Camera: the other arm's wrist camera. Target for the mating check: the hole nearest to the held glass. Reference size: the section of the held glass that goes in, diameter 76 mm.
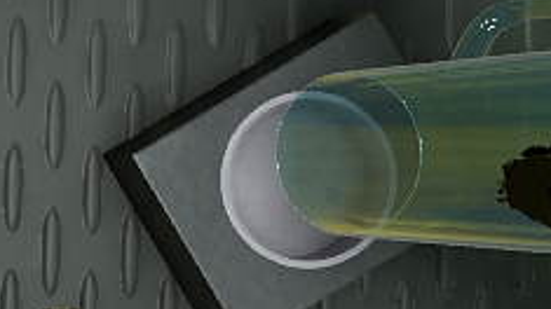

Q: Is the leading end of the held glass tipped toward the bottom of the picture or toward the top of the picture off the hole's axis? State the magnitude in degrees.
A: 1° down
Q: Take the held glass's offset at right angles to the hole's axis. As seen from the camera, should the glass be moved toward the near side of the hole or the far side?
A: near
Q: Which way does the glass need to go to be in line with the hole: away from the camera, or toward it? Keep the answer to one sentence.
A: It needs to go toward the camera.
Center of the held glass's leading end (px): (348, 153)
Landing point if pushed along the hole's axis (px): (335, 153)
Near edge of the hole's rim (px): (228, 177)
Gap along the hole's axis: 7.4 mm
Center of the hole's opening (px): (309, 179)
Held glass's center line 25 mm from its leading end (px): (405, 153)
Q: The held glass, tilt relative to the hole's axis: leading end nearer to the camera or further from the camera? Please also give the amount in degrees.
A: 6° nearer
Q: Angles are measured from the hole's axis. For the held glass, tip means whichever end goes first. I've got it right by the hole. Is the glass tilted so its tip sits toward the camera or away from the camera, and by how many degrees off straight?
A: Tip toward the camera, 6°
